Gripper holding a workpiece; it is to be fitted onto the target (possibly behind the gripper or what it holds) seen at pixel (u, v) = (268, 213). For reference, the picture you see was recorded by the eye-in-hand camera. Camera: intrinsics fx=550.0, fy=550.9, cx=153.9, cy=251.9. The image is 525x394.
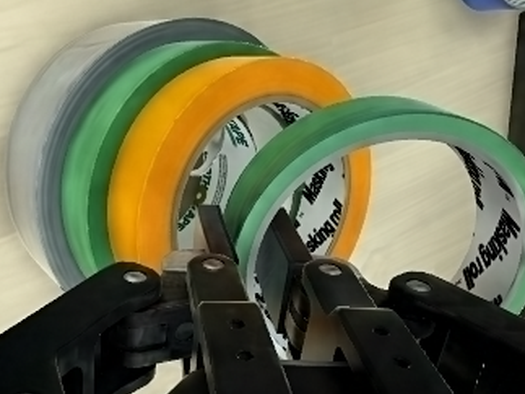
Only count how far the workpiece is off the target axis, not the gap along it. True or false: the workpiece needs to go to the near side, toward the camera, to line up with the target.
True
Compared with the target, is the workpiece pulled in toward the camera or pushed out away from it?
Pushed out
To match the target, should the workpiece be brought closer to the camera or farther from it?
Closer
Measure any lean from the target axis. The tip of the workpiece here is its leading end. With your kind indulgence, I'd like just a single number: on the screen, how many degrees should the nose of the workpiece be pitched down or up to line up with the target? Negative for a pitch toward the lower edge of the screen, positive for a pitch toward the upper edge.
-15°
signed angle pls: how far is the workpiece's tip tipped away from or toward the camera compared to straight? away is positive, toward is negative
+24°
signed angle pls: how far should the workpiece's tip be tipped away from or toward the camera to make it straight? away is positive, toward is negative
-24°
